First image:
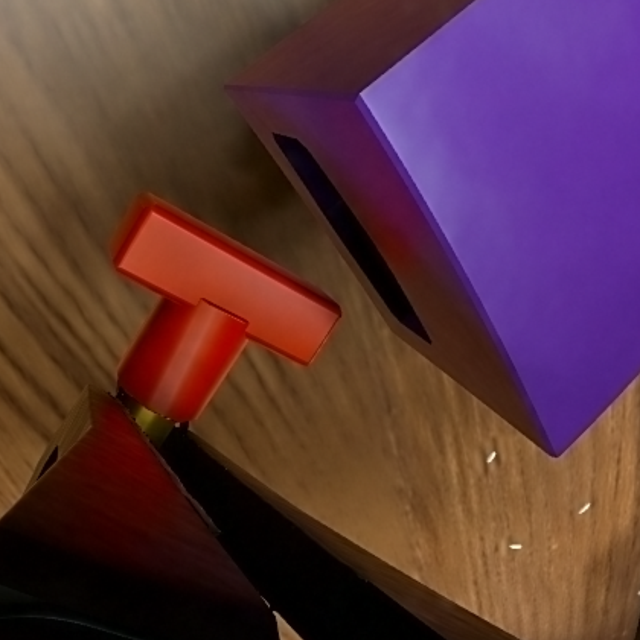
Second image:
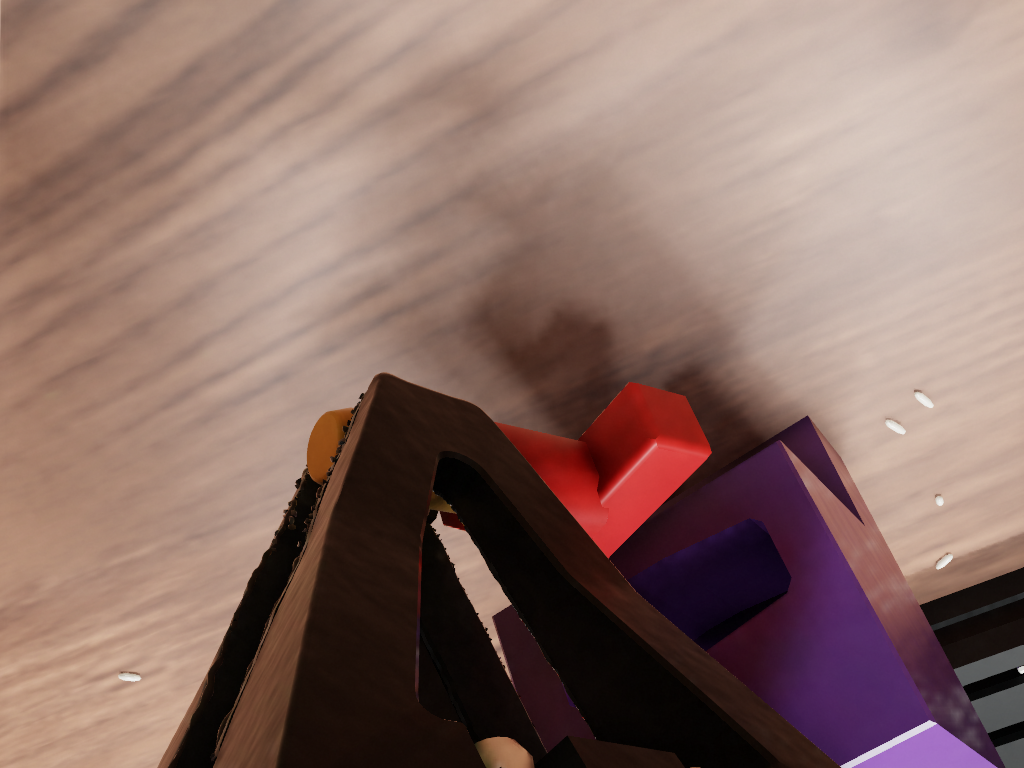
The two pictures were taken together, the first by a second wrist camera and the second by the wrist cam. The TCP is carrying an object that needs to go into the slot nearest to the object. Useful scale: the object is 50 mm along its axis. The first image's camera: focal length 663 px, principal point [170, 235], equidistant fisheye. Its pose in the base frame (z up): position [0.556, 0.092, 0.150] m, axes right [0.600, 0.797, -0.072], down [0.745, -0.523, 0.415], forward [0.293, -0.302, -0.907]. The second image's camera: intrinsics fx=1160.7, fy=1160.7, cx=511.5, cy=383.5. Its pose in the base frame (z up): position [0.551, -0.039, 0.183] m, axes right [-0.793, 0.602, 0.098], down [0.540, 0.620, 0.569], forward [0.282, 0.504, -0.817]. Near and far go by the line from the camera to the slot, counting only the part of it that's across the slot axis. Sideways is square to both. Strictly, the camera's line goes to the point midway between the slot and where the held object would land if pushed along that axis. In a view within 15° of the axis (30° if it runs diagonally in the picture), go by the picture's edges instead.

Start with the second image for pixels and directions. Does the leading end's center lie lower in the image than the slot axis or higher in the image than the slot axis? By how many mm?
higher, 10.6 mm

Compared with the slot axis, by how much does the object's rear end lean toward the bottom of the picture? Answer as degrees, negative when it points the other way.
18

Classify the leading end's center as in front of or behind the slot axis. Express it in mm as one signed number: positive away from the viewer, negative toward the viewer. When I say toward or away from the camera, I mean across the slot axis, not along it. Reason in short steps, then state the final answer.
The second image: leading end at [625, 503], slot at [664, 614]
The first image: leading end at [246, 249], slot at [356, 242]
Let g be the gap along the axis, d the offset away from the second image's camera, and s the offset downward in the second image
s ≈ -10.6 mm
In the second image it looks 13.0 mm out along the axis: 0.51 g + 0.86 d + 0.05 s = 13.0
In the first image it looks 14.3 mm out along the axis: 0.98 g + 0.2 d - 0.01 s = 14.3
Solving: g = 12.8 mm, d = 8.1 mm
=> 8.1

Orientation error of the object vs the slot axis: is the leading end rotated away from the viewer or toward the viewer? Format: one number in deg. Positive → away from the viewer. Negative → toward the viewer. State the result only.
-12
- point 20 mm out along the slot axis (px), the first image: [251, 328]
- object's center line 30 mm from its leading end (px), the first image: [152, 399]
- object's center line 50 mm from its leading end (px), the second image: [324, 446]
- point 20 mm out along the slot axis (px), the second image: [600, 576]
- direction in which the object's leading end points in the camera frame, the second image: [0.80, 0.20, 0.56]
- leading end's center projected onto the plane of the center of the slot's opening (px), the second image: [663, 531]
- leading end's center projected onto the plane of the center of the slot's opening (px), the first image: [307, 200]

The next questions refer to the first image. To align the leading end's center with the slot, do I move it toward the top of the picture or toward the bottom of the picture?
down

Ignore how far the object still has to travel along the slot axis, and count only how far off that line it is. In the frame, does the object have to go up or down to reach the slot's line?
It has to go down in the frame.
